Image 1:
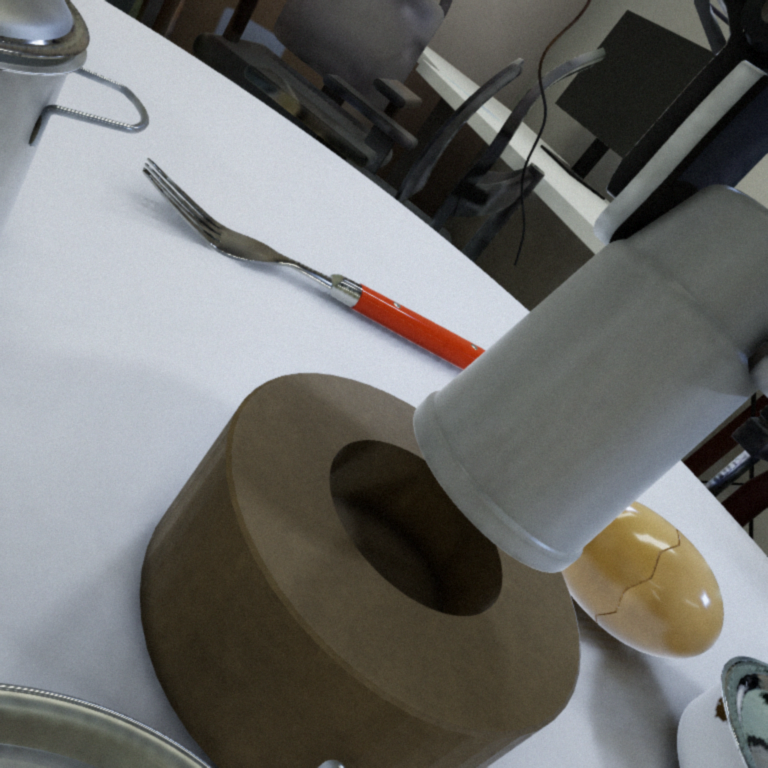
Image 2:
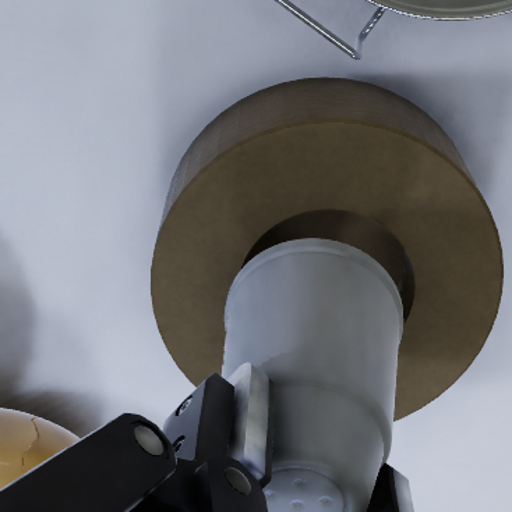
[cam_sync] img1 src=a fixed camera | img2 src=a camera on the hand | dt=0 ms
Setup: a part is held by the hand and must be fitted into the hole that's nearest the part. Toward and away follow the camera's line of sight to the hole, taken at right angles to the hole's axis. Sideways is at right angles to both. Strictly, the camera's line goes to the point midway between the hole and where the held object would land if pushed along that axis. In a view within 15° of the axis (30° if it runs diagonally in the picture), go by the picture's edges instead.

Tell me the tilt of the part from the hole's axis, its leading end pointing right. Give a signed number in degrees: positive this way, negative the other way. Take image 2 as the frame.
+6
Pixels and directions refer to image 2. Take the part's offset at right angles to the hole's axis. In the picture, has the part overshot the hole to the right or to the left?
It has overshot to the left.
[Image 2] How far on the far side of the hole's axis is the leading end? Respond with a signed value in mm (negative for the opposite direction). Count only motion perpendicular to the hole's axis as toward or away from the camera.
-4.2
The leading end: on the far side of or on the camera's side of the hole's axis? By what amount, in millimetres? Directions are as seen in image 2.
Camera's side, 4.2 mm
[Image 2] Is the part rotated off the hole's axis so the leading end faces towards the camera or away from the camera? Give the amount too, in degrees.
Towards, 4°
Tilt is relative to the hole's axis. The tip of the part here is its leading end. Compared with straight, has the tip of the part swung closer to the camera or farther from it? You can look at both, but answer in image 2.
closer
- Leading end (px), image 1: (488, 484)
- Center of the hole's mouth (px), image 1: (419, 520)
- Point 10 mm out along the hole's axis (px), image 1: (446, 492)
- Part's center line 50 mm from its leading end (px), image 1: (677, 317)
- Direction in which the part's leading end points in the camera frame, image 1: [-0.65, 0.68, 0.34]
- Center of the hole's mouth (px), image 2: (325, 292)
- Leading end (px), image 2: (313, 313)
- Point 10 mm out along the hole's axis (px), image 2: (327, 309)
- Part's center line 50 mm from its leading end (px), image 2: (302, 438)
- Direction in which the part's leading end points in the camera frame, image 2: [0.11, -0.59, 0.80]
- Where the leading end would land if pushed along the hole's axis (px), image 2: (310, 280)
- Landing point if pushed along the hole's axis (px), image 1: (432, 540)
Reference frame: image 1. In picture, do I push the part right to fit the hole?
No
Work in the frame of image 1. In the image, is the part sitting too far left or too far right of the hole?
Right
